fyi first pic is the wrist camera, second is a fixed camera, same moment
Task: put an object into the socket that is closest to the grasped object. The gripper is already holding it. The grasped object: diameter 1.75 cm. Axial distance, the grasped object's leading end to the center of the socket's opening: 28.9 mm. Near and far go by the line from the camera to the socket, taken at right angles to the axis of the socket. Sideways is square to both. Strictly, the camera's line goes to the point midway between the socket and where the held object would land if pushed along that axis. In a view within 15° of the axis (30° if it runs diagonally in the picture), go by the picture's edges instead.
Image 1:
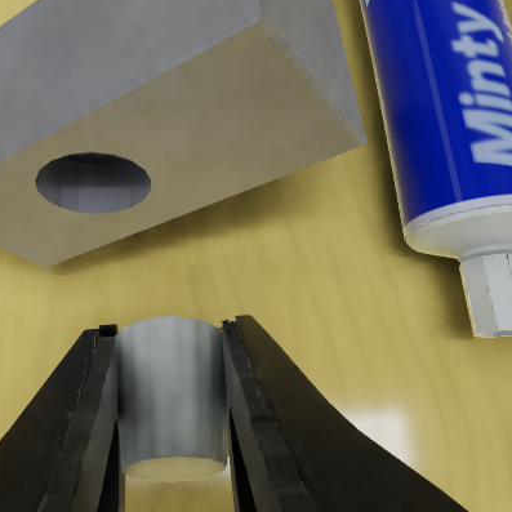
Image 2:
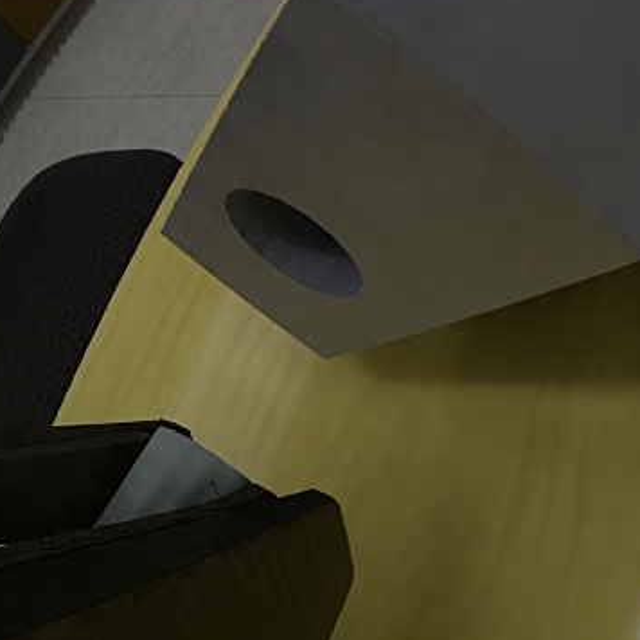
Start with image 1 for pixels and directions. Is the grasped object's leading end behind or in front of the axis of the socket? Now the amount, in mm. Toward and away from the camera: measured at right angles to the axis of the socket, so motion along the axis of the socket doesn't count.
1.4 mm in front

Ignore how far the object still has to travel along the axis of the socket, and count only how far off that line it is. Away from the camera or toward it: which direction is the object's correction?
Away from the camera.

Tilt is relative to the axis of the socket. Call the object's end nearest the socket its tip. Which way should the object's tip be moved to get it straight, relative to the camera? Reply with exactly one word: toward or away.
toward
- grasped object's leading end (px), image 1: (168, 338)
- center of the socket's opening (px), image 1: (93, 185)
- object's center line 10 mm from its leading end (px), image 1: (171, 403)
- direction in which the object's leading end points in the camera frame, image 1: [-0.03, -0.80, 0.60]
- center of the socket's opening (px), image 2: (291, 246)
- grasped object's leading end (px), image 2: (230, 479)
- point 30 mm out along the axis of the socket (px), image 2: (156, 446)
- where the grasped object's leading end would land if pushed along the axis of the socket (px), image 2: (366, 261)
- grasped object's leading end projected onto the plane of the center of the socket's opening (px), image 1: (163, 181)

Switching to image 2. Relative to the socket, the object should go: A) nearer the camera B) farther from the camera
B

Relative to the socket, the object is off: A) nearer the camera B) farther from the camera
A

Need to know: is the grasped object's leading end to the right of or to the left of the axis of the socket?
right

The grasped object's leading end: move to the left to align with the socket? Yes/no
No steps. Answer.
yes
